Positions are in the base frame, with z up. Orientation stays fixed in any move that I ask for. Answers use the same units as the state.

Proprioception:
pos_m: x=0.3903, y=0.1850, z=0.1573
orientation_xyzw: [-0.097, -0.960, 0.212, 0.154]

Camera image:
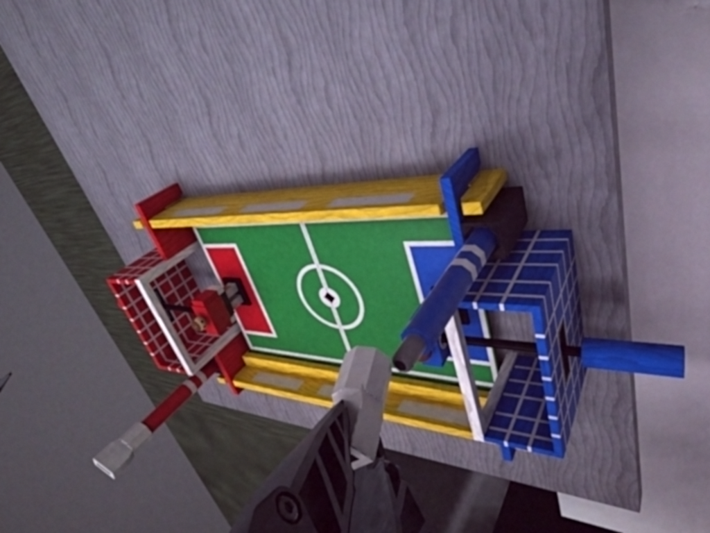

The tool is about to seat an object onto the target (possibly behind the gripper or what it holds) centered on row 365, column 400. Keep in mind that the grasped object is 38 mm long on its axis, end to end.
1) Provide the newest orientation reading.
[-0.097, -0.960, 0.212, 0.154]
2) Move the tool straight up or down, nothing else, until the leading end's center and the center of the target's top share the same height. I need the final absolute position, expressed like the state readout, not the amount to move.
x=0.3903, y=0.1850, z=0.1517
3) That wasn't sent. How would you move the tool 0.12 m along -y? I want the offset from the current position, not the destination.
x=0.0000, y=-0.1200, z=0.0000
